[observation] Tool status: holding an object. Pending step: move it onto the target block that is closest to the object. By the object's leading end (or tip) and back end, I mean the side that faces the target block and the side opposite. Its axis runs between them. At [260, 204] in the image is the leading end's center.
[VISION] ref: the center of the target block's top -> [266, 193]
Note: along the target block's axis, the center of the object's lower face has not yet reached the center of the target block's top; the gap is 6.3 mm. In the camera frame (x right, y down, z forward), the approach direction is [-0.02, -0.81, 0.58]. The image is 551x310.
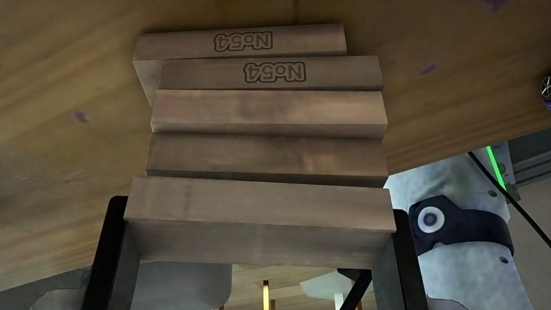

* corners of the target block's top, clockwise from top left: [143, 169], [390, 176], [370, 214], [154, 210]
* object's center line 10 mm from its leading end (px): [260, 232]
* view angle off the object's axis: 56.2°
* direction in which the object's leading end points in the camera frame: [0.00, -0.77, 0.64]
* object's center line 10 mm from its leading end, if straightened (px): [260, 233]
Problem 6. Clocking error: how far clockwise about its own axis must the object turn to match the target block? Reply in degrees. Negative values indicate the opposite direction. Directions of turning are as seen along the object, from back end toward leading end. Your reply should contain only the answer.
-0.5
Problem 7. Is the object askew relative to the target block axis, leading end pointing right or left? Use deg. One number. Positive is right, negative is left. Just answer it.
1.1
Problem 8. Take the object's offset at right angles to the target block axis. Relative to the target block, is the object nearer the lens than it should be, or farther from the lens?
Nearer
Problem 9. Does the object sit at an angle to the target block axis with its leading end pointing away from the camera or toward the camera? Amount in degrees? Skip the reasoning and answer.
away, 4.2°
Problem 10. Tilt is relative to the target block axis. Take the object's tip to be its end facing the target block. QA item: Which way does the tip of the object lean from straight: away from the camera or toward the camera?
The tip leans 4.2° away from the camera.
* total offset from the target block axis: 4.4 mm
